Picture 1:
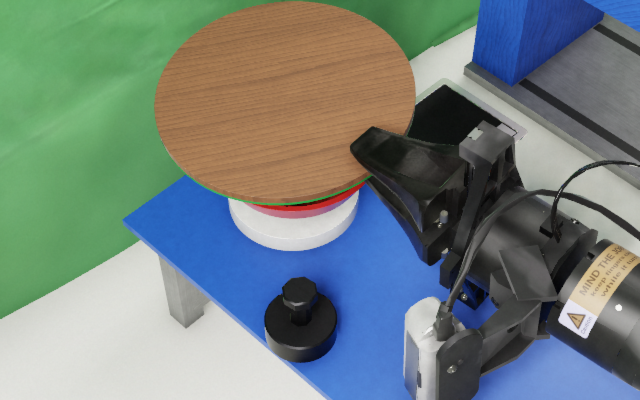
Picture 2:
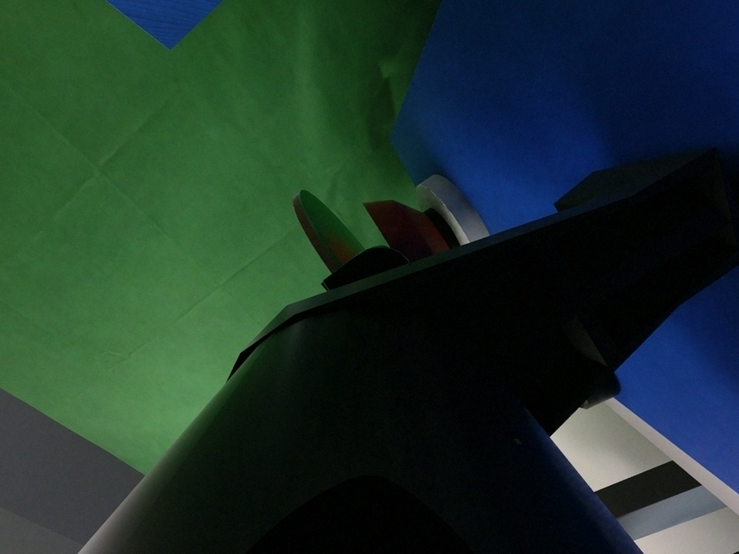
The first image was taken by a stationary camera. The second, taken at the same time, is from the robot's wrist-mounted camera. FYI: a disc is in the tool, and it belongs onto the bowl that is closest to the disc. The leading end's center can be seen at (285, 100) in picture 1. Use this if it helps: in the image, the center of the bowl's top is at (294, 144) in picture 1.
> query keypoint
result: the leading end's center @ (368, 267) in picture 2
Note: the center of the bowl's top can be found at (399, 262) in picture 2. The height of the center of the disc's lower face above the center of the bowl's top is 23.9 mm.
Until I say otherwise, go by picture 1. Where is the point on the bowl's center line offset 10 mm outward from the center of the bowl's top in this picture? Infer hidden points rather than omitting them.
(293, 133)
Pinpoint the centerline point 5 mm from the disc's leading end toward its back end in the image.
(284, 94)
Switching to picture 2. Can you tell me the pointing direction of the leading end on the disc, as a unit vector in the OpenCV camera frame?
[0.78, -0.60, -0.15]
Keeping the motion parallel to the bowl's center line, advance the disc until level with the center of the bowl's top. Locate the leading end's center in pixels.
(393, 252)
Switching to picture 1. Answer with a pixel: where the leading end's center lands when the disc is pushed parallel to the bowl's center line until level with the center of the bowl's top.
(286, 128)
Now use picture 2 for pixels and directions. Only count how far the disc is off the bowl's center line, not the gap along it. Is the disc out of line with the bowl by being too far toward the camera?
No
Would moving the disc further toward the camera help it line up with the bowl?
Yes
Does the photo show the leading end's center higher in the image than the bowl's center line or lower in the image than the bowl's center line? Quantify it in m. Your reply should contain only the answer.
higher, 0.0099 m
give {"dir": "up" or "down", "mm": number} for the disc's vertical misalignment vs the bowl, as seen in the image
{"dir": "up", "mm": 9.9}
